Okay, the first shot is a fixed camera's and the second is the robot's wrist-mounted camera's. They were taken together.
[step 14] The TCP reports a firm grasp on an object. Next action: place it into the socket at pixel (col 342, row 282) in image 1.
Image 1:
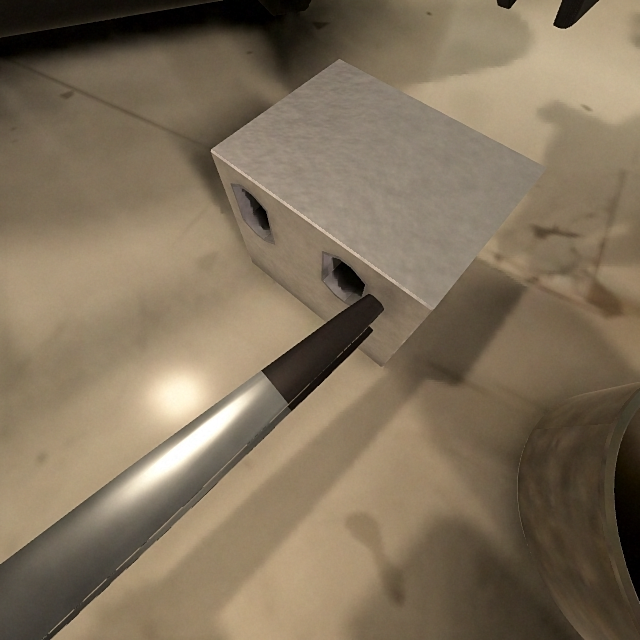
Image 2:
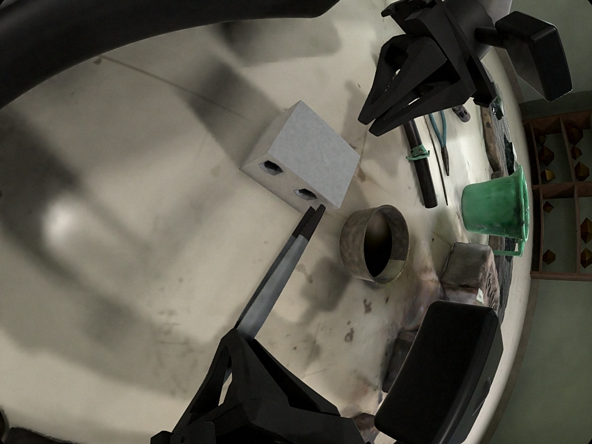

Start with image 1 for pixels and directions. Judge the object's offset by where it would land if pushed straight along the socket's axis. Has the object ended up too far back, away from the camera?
No
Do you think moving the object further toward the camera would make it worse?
Yes
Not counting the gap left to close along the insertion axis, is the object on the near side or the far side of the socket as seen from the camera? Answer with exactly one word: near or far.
near
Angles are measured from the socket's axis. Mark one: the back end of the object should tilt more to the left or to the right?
right
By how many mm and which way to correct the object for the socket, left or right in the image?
11.3 mm left
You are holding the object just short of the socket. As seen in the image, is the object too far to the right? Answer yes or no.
Yes
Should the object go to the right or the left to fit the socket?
It should go to the left.
